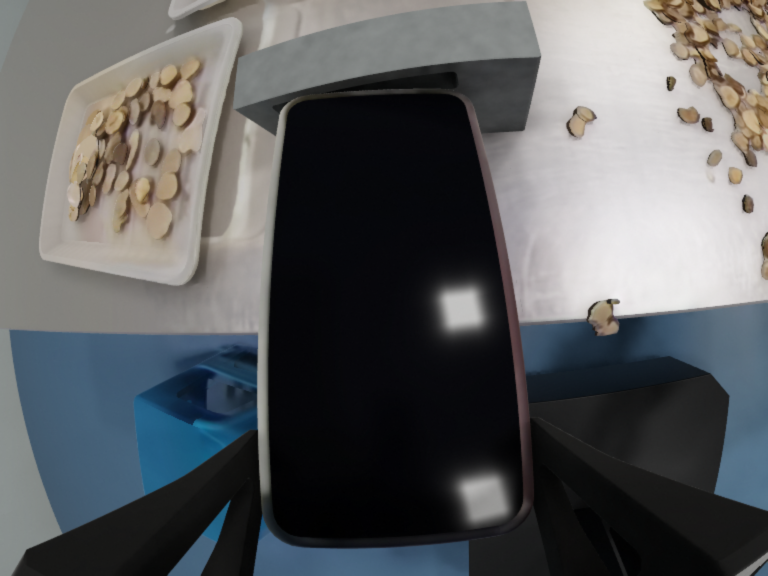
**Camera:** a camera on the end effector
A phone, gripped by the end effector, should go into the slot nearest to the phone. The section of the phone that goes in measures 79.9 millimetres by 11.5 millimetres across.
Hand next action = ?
Swing the phone's back end 19° farther from the camera, pivoting on its leading end. Roll it 15° counterclockwise, as seen from its back end. Move the phone 6.0 mm left and 1.7 mm farther from the camera. Then push it straight in.

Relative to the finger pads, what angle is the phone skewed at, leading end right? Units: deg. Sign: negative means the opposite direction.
-1
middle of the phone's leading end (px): (376, 97)
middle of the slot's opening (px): (361, 93)
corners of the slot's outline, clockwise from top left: (270, 106), (456, 71), (459, 88), (285, 118)
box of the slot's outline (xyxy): [270, 71, 459, 118]
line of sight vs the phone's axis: 42°
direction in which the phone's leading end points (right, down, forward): [-0.05, -0.95, 0.32]
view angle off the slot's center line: 60°
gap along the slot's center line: 3.1 mm
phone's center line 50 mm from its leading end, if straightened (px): (381, 208)
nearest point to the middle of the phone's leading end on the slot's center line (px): (362, 99)
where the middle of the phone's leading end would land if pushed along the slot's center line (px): (375, 91)
